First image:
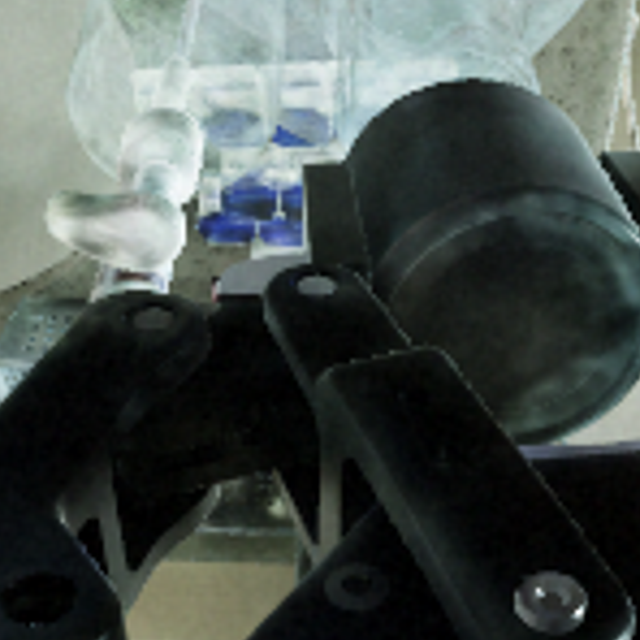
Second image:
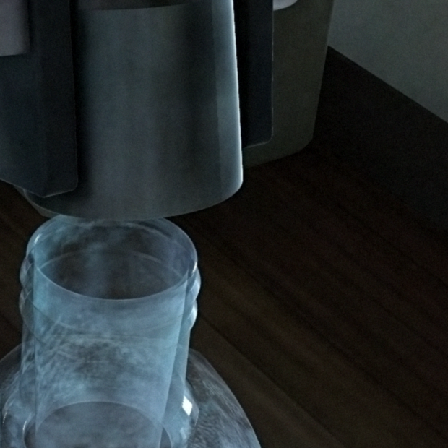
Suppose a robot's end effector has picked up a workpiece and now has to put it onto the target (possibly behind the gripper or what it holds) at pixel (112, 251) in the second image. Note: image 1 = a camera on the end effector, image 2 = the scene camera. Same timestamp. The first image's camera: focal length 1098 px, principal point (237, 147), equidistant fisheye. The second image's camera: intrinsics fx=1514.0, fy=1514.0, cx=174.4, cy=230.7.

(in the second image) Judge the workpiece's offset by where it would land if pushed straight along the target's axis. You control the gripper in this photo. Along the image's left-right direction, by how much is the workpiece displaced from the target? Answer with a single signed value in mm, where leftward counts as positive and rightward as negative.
-3.0 mm

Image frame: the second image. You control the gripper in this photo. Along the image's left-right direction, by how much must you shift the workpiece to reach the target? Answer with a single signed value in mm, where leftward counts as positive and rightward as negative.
+3.0 mm

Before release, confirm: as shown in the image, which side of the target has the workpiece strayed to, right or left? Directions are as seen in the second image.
Right

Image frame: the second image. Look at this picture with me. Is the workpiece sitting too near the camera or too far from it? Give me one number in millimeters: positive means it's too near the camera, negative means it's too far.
-0.8 mm

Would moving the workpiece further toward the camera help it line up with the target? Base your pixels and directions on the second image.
Yes

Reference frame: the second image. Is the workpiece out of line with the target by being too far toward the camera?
No

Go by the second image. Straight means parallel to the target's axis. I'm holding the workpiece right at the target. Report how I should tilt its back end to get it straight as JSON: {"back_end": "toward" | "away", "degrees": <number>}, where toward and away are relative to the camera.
{"back_end": "toward", "degrees": 14}

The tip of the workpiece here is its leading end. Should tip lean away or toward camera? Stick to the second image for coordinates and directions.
away

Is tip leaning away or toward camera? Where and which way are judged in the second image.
toward

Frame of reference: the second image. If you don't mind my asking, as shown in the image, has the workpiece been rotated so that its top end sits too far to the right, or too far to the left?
Its top end sits 7° too far to the left.
